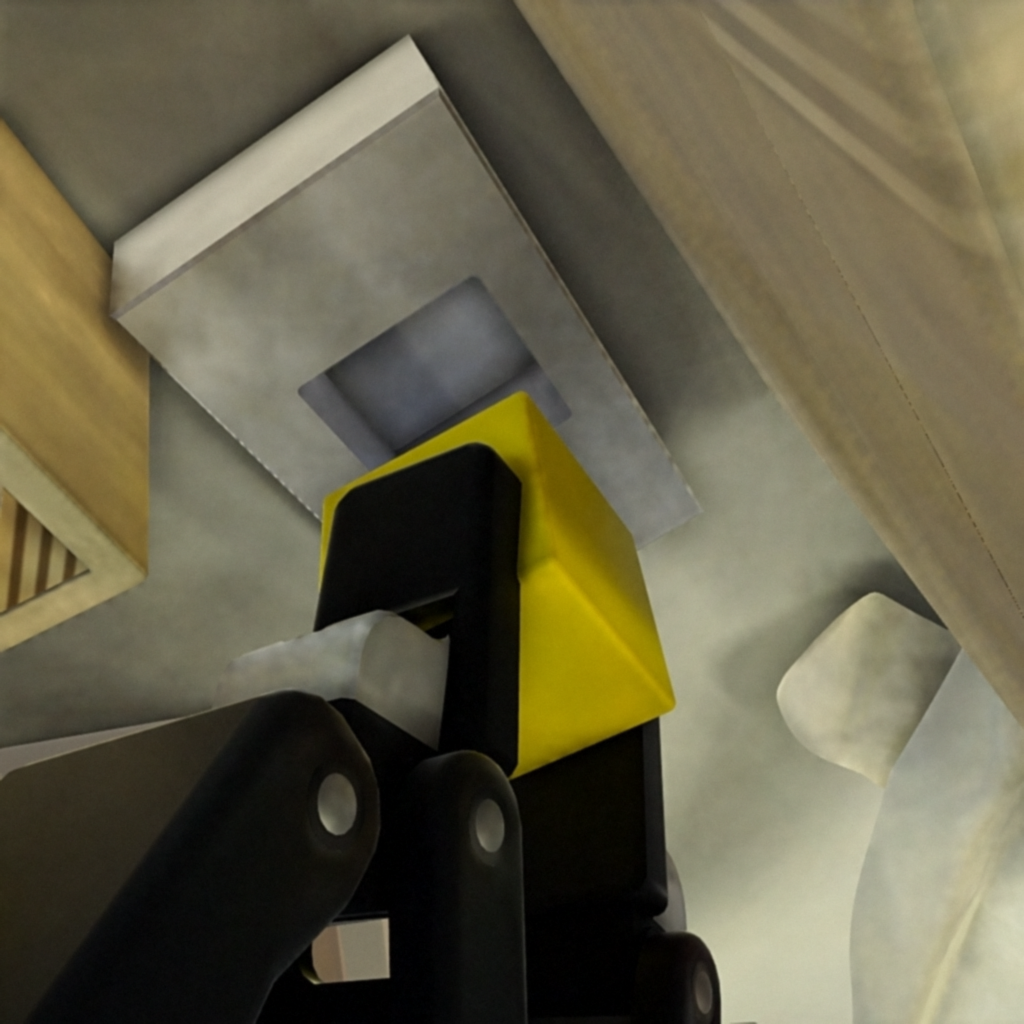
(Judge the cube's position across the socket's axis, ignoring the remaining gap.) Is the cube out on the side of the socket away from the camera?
No
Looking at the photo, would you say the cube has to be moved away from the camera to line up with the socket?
Yes
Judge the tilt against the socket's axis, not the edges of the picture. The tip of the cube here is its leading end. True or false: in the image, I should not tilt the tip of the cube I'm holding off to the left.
False
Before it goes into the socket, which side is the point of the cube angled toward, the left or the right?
It's angled toward the right.
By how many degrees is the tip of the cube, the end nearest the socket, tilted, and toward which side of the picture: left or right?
8.6° to the right
